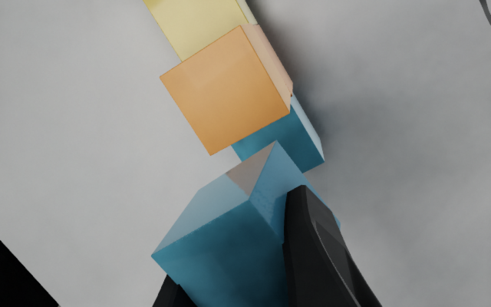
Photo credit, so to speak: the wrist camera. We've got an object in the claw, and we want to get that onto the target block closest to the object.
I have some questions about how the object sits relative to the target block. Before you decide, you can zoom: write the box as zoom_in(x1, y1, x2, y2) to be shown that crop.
zoom_in(110, 20, 380, 290)
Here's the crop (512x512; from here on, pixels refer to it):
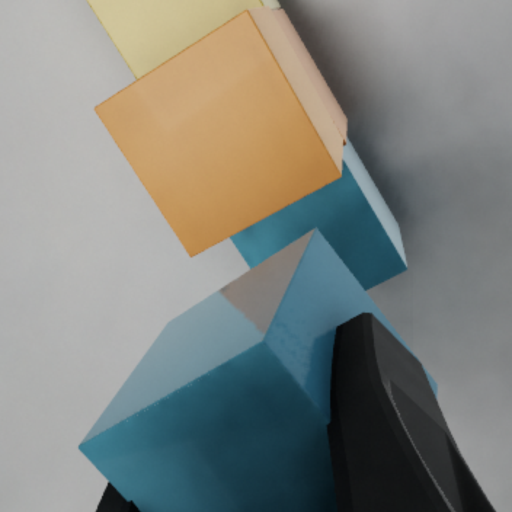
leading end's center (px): (297, 352)
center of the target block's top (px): (312, 245)
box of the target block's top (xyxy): [217, 150, 409, 330]
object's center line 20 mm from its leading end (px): (275, 413)
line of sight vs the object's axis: 35°
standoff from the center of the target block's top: 62.3 mm
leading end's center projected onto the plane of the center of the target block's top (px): (313, 246)
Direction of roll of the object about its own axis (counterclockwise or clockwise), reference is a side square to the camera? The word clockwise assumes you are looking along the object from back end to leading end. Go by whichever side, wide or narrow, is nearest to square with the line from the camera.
clockwise
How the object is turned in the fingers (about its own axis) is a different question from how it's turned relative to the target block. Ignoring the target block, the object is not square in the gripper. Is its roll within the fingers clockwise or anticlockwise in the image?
Anticlockwise
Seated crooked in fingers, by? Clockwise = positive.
-6°
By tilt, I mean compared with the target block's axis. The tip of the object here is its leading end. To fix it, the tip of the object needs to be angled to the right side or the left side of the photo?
It needs to be angled to the left side.
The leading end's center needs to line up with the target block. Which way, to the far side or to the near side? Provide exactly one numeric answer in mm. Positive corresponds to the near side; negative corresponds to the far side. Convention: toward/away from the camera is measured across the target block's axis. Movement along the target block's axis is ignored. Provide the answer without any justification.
0.4
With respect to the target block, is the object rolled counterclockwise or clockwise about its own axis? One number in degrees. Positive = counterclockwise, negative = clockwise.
6
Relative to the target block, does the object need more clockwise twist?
Yes.
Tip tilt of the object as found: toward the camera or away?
As found, the tip is tilted 5° toward the camera.
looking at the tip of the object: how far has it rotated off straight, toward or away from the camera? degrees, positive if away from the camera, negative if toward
-5°
